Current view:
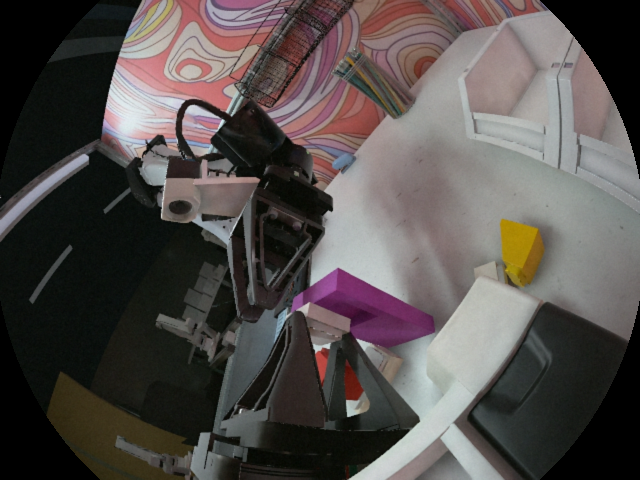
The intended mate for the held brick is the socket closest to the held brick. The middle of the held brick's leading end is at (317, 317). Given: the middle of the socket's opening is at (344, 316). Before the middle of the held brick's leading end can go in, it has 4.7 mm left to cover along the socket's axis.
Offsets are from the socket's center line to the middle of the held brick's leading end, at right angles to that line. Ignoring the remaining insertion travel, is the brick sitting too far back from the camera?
No.

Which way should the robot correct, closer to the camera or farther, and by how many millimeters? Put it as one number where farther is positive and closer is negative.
+4 mm

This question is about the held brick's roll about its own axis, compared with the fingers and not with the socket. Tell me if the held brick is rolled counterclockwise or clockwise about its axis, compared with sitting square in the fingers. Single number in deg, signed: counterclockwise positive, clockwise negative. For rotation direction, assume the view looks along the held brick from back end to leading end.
-1

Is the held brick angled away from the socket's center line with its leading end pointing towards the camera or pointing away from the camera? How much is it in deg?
0 deg

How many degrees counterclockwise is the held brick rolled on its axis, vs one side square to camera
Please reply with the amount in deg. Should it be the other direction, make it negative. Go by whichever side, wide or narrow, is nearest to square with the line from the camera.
-30
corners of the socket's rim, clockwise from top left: (311, 315), (341, 300), (378, 316), (346, 328)
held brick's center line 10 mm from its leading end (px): (315, 331)
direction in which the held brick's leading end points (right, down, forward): [0.14, -0.71, 0.69]
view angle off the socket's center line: 65 deg
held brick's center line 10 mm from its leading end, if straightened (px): (315, 331)
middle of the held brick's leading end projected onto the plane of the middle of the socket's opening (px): (318, 311)
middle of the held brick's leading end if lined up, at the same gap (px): (344, 322)
